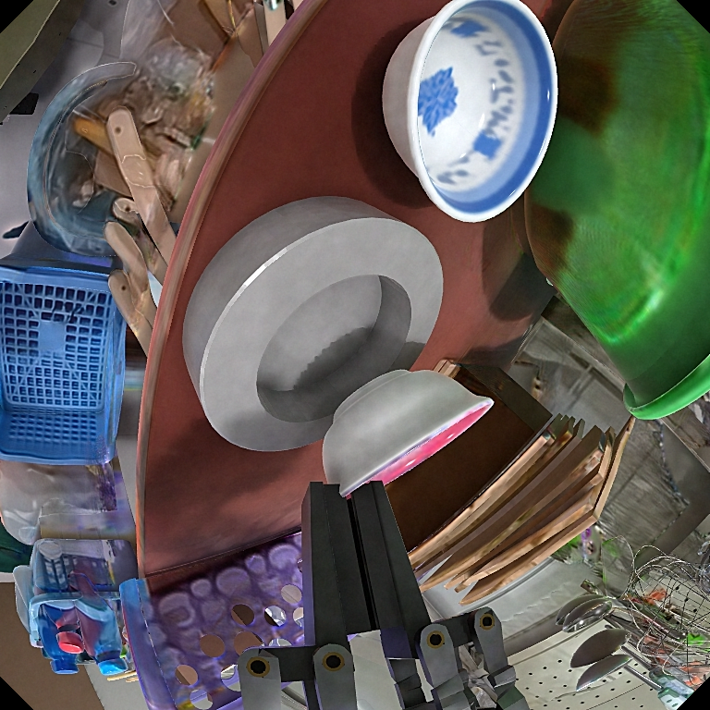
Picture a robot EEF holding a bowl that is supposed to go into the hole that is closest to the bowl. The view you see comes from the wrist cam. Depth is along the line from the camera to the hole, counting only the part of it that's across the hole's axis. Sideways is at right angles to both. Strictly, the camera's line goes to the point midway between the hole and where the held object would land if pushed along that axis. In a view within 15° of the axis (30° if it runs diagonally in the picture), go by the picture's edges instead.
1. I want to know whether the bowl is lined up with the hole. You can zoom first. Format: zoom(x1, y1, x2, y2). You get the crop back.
zoom(150, 190, 510, 550)
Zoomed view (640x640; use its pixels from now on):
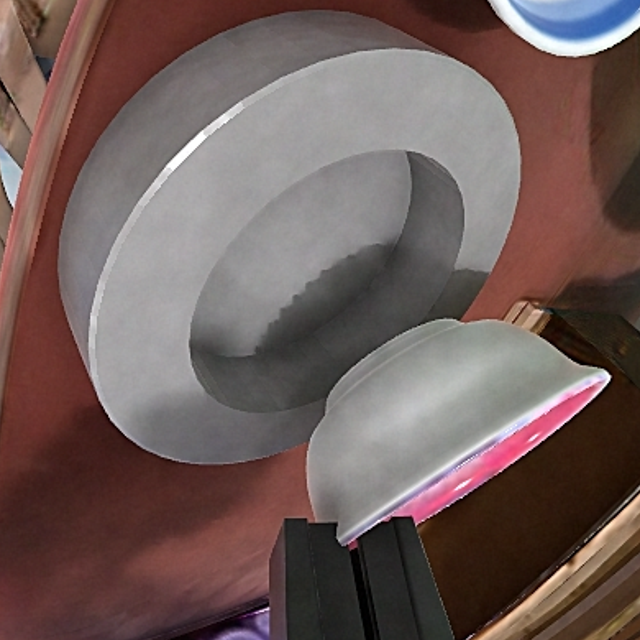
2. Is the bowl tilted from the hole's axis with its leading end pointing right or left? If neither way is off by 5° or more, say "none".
right
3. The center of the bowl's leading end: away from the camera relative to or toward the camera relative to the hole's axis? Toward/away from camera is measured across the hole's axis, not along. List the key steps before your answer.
Leading end at [395, 368], hole at [341, 297]
Gap along the axis ≈ 7.4 mm
Pushed straight in, it lands at [378, 350]
Its miss has a component of 63.9 px away from the camera
Scale that way ≈ 2.1 px/mm
Offset = 63.9 / 2.1 = 30.4 mm
=> away
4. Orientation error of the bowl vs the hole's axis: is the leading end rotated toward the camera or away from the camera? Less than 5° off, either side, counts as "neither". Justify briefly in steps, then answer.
If it were straight, the bowl would be seen about 64° from end-on
It's seen about 73° from end-on
Its rear end leans 73 - 64 = 9° away from the camera, so its leading end points toward the camera
=> toward
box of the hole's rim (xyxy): [189, 150, 463, 412]
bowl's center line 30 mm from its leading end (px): [457, 463]
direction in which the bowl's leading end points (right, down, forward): [-0.50, -0.75, 0.42]
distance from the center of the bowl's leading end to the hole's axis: 30.6 mm
